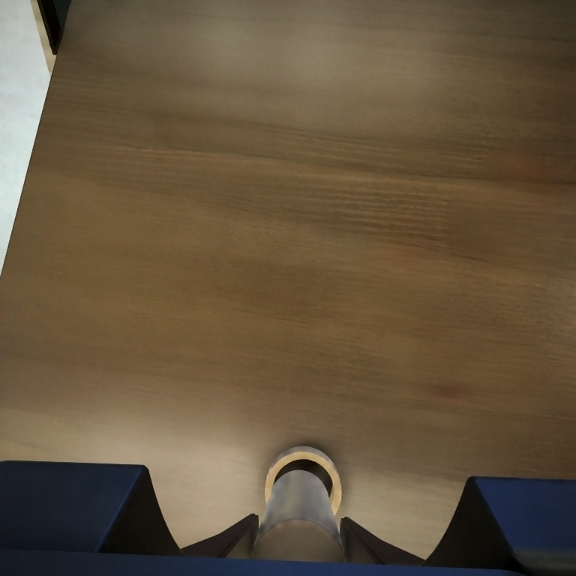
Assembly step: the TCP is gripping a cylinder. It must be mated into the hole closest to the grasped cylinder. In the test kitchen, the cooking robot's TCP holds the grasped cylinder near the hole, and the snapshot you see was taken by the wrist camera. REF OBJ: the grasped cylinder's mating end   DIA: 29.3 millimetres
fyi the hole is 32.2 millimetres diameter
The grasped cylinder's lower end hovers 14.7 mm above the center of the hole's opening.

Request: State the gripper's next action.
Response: Tilt the cylinder's rear end 5° further from the camera, pivoting on its leading end. Shift the cylinder 2.1 mm to the right. Then push it straight in.
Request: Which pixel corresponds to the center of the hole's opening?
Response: x=303, y=491
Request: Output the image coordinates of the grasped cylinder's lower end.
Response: x=299, y=501
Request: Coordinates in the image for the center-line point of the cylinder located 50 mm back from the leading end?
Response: x=299, y=533
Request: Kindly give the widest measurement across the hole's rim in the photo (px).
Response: 66 px
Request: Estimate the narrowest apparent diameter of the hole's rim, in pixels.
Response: 61 px
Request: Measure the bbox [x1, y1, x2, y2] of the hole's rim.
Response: [272, 459, 334, 524]
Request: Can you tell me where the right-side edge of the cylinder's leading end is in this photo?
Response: x=329, y=501
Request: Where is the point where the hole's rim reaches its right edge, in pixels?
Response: x=334, y=491
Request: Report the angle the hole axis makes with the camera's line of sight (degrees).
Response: 16°
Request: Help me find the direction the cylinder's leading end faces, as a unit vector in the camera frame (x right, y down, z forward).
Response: [0.03, 0.25, 0.97]
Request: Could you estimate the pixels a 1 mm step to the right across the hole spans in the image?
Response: 1.9
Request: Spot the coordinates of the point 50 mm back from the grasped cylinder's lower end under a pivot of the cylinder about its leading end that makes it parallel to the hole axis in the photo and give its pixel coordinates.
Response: x=299, y=545
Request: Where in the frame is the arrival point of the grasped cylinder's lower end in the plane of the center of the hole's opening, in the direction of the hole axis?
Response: x=299, y=492
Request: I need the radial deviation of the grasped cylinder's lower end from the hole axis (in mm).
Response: 2.1 mm
